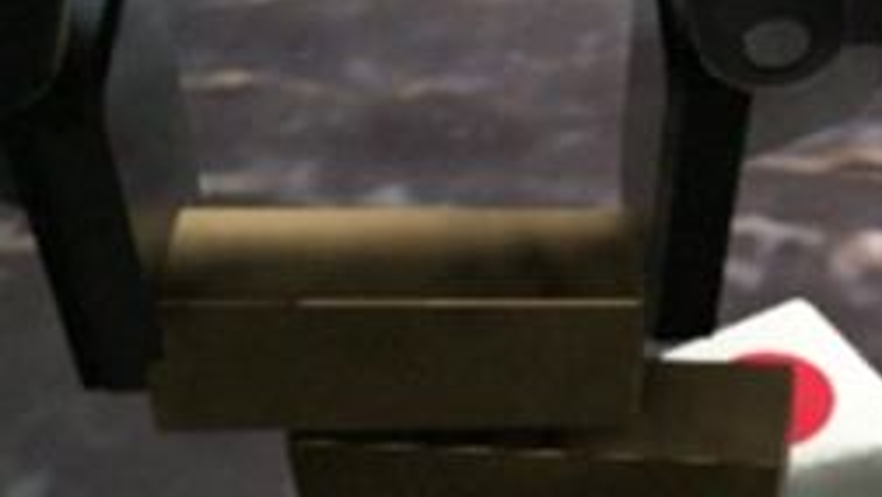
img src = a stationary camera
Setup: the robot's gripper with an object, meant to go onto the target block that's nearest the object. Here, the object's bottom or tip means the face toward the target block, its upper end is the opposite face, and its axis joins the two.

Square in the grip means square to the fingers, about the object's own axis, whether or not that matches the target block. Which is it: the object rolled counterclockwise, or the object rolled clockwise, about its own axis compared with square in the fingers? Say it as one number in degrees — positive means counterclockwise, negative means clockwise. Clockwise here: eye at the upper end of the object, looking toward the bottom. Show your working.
Across its bottom, its midline runs from (172, 381) to (645, 375)
Square in the fingers, that would run from (166, 399) to (644, 359)
So it's rolled about 6° clockwise
Answer: -6

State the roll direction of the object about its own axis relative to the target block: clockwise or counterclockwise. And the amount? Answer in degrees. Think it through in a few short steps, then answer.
Across its bottom, its midline runs from (172, 381) to (645, 375)
Matched to the target block, that would run from (180, 363) to (644, 393)
So it's rolled about 6° counterclockwise
Answer: 6 deg counterclockwise

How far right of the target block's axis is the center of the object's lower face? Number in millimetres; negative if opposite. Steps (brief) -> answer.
Bottom at (415, 378), target block at (549, 401)
Gap along the axis ≈ 4.8 mm
Pushed straight on, it lands at (420, 413)
Its miss has a component of 129.8 px left
Scale that way ≈ 11.05 px/mm
Offset = 129.8 / 11.05 = 11.7 mm
Answer: -11.7

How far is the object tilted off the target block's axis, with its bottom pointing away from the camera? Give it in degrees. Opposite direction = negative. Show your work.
If it were straight, the object would be seen about 43° from end-on
It's seen about 46° from end-on
Its upper end leans 46 - 43 = 3° away from the camera, so its bottom points towards the camera
Answer: -3

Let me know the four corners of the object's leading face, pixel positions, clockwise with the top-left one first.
(190, 331), (645, 329), (645, 426), (152, 434)

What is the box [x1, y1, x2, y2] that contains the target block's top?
[291, 344, 793, 461]

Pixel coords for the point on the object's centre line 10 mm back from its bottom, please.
(412, 295)

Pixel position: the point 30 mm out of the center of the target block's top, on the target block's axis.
(534, 158)

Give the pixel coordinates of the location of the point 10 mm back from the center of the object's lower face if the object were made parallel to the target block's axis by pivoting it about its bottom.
(405, 299)

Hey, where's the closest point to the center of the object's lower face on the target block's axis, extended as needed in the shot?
(547, 367)

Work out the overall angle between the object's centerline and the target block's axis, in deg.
4

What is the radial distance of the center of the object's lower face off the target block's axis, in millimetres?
11.8
